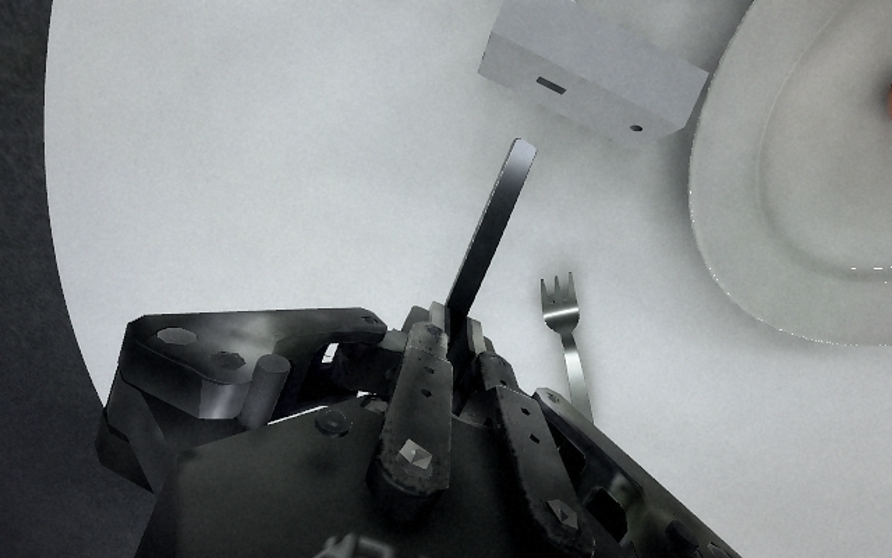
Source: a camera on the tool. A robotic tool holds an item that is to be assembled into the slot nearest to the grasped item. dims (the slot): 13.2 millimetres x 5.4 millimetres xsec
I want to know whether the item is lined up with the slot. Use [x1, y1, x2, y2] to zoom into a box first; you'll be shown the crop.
[450, 10, 670, 230]
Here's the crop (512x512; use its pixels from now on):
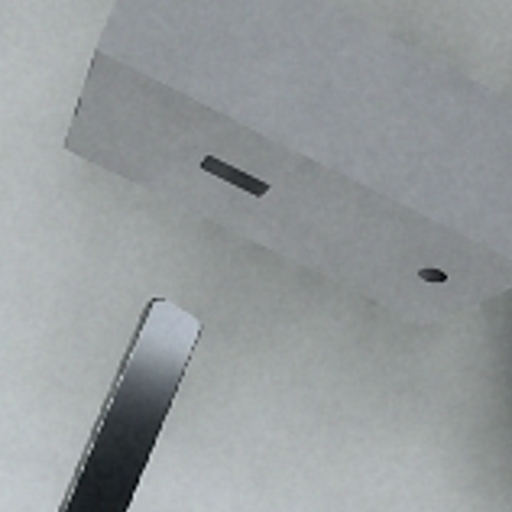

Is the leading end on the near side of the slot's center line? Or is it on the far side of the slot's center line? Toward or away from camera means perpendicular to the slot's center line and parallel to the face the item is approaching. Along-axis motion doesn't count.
Near side

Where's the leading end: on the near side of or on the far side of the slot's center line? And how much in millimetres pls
3.7 mm to the near side

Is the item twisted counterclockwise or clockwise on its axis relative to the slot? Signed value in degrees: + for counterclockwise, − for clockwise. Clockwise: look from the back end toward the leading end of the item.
-11

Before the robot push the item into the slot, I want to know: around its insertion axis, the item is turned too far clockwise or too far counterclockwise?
Too far clockwise

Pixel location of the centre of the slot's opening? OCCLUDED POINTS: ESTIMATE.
(234, 176)

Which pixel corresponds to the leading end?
(176, 310)

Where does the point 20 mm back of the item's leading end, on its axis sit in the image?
(133, 411)

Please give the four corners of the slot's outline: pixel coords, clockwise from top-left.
(207, 154), (271, 186), (260, 198), (197, 167)

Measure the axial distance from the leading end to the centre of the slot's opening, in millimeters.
27.7

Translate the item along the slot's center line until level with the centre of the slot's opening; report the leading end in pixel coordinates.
(238, 166)
